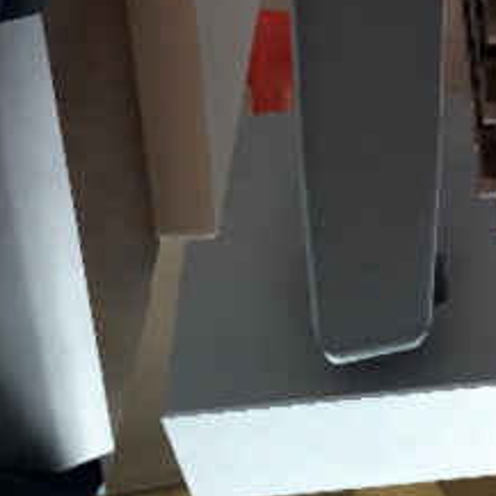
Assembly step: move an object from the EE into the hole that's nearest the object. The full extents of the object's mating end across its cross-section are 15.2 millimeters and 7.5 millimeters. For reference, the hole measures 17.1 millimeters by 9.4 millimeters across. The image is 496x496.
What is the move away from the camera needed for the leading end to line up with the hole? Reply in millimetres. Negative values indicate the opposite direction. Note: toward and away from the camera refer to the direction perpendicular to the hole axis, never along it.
9.9

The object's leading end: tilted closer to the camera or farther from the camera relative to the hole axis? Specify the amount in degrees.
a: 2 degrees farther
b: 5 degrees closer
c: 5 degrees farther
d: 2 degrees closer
a

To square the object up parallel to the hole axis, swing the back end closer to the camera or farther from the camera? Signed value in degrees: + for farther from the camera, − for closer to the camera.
2

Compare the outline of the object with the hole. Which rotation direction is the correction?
Clockwise

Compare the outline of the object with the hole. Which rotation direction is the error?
Counterclockwise

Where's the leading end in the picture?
(372, 335)

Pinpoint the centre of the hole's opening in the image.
(387, 282)

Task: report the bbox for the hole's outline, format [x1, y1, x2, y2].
[327, 249, 450, 316]

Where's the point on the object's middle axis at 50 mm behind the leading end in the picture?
(368, 60)

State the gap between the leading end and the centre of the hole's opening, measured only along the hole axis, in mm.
2.7 mm

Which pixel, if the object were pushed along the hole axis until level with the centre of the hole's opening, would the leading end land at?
(374, 347)
